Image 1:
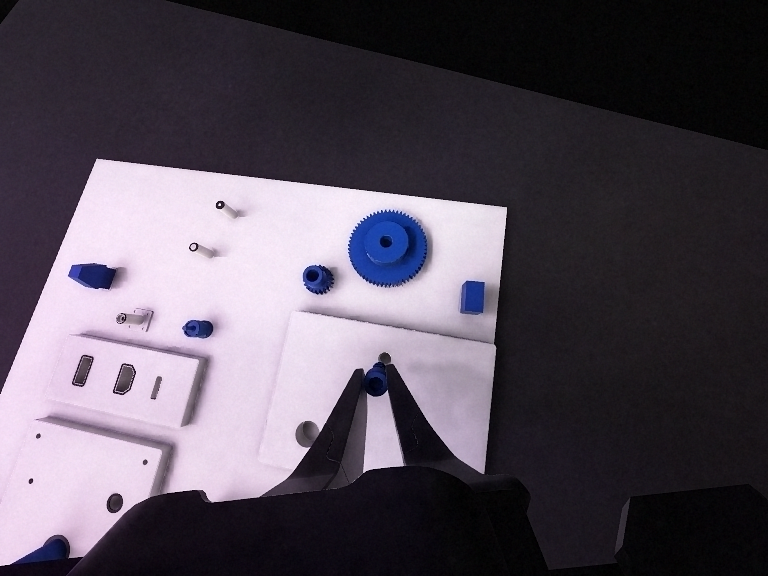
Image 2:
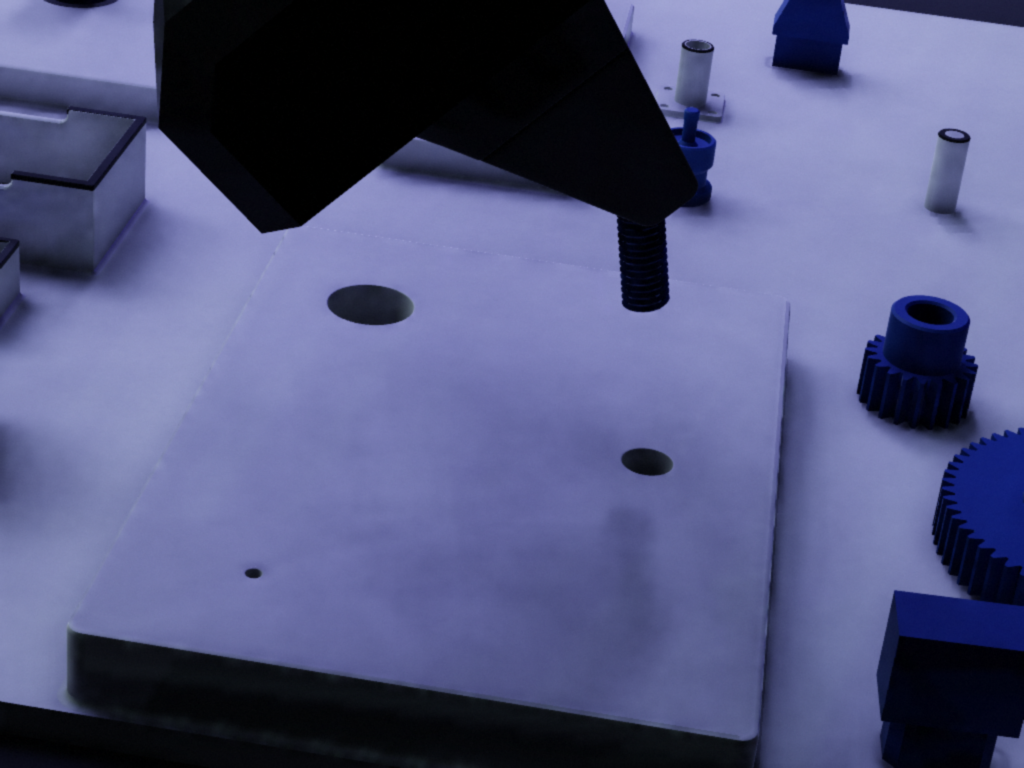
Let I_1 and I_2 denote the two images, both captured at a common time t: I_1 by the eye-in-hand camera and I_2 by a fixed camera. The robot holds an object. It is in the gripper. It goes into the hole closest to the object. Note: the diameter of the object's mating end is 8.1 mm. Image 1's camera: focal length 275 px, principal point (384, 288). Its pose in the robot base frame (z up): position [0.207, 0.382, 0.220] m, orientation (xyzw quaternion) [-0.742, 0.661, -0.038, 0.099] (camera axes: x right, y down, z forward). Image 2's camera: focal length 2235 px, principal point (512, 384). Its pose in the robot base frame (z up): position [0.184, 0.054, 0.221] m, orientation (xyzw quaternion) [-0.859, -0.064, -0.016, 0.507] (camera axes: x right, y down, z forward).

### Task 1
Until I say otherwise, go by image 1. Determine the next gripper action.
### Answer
Swing the object's tail end 10 degrees toward the top of the picture, pivoting on its leading end. Move the object 0.9 mm right and 4.0 mm toward the top of the picture. Then slide it straight in.
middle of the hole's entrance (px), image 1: (384, 358)
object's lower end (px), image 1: (379, 368)
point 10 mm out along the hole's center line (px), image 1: (383, 359)
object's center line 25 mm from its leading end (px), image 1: (376, 381)
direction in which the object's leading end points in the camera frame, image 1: [0.04, 0.02, 1.00]
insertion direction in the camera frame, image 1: [0.07, 0.20, 0.98]
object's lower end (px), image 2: (645, 301)
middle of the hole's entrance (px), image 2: (647, 461)
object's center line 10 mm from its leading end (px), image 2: (642, 249)
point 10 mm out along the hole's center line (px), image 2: (654, 412)
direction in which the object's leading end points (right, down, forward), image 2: [0.08, 0.85, 0.51]
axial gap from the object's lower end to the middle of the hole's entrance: 31.0 mm
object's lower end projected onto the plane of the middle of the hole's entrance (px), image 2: (624, 457)
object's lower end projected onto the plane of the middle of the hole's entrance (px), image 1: (383, 364)
